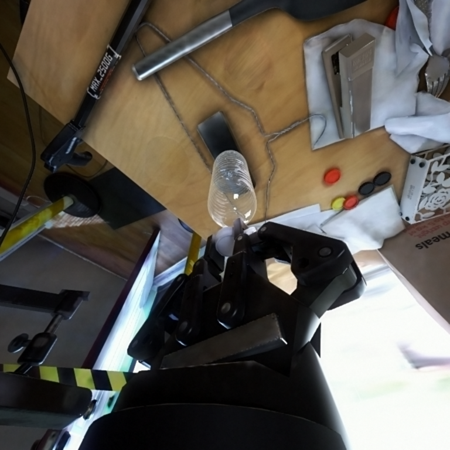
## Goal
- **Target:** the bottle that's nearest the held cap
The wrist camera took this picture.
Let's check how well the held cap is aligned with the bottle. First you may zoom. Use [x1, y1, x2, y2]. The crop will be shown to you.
[180, 180, 280, 280]
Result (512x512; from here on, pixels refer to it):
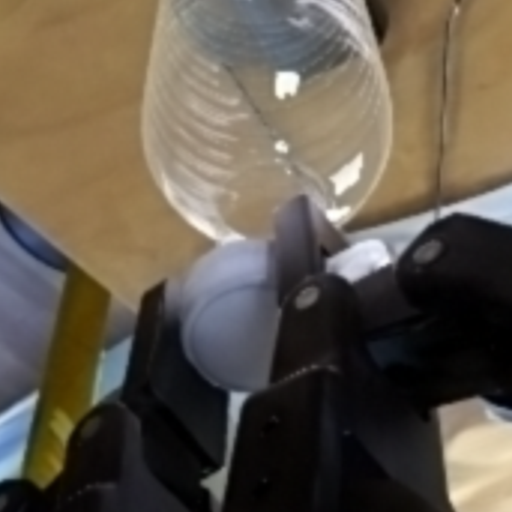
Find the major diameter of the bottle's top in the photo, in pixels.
128 px
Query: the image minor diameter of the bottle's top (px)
102 px
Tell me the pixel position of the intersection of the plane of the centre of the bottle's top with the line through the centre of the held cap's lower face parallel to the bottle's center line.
(251,213)
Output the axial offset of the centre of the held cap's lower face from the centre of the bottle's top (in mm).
28.3 mm
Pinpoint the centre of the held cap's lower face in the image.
(253,301)
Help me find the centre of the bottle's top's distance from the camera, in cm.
19.2 cm
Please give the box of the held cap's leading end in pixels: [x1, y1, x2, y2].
[179, 238, 327, 360]
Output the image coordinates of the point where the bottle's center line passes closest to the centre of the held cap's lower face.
(275,304)
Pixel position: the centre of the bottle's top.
(271,215)
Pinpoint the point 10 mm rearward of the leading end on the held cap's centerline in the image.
(255,333)
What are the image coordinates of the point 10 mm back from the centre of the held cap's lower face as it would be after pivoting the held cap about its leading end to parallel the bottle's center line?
(254,338)
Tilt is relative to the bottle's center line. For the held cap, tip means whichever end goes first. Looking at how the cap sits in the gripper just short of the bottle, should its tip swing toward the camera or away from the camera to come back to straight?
Its tip should swing 7° toward the camera.
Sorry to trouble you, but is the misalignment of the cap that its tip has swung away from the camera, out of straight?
Yes
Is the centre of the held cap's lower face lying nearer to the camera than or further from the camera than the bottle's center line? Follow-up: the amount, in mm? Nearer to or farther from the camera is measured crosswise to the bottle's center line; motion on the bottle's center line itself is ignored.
Nearer, 0.7 mm
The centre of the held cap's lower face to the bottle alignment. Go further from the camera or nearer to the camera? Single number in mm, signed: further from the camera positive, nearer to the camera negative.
0.7
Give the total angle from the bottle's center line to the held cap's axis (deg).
7°
